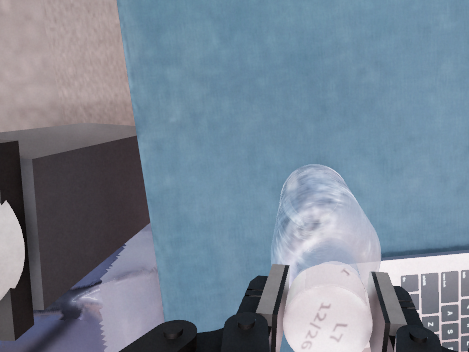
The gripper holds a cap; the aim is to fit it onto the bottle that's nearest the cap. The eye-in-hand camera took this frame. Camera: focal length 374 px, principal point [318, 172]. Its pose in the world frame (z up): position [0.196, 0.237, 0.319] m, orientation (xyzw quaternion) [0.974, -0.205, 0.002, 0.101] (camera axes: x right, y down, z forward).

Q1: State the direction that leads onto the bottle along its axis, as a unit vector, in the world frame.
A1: [0.00, 0.00, -1.00]

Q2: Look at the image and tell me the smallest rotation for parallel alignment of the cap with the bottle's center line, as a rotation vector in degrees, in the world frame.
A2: [2, 4, 0]

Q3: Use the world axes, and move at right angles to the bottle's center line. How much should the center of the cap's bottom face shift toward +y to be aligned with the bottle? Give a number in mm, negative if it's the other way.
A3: -1.9

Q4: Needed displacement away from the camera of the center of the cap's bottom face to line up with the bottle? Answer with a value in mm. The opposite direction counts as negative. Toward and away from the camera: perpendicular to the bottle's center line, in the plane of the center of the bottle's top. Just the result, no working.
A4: 1.2

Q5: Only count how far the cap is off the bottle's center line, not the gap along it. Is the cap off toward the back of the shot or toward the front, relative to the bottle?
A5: Toward the front

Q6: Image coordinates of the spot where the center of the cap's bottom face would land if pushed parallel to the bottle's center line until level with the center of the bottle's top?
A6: [325, 288]

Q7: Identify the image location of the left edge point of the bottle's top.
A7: [301, 294]

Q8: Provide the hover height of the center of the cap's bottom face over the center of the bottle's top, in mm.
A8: 10.7

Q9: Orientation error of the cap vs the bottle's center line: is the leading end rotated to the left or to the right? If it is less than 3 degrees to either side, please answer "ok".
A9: right

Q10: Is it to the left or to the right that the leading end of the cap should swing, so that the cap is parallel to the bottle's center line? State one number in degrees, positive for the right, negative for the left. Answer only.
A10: -4

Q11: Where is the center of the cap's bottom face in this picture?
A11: [327, 301]

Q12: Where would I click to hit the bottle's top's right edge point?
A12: [363, 285]

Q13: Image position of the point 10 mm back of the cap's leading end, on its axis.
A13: [327, 316]

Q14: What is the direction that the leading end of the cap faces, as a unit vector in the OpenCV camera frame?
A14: [0.03, -0.19, 0.98]

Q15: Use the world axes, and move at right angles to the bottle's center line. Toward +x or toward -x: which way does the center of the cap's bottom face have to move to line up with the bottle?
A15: +x

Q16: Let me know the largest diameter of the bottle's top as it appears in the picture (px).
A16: 62

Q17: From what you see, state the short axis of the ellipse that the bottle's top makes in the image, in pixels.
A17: 56

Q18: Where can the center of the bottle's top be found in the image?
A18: [332, 289]

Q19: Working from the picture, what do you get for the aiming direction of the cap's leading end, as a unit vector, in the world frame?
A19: [0.07, -0.03, -1.00]

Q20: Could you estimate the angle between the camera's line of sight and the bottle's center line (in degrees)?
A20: 29
